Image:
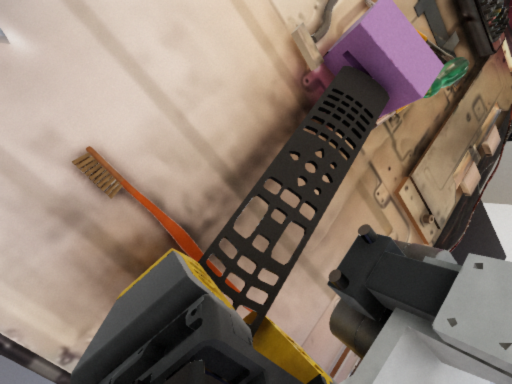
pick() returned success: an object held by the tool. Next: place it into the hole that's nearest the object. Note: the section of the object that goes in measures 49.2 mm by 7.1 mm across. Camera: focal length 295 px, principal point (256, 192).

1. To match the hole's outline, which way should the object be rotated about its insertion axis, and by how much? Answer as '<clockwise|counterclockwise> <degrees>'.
clockwise 14

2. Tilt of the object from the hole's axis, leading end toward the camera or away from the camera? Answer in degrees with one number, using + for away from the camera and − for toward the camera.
+7

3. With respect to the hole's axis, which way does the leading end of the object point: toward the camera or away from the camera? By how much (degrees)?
away, 7°

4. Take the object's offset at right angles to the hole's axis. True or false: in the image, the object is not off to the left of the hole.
True

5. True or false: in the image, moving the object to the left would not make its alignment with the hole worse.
True

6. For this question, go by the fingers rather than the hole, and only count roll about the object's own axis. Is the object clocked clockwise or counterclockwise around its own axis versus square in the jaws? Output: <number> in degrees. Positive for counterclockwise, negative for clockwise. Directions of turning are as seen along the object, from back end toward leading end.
+26

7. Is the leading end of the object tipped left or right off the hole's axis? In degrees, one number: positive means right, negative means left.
-3

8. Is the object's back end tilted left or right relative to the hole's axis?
right
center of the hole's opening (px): (363, 73)
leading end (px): (367, 79)
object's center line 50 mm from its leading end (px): (345, 114)
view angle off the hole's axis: 44°
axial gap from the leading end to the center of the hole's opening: 3.2 mm
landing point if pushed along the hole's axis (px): (369, 77)
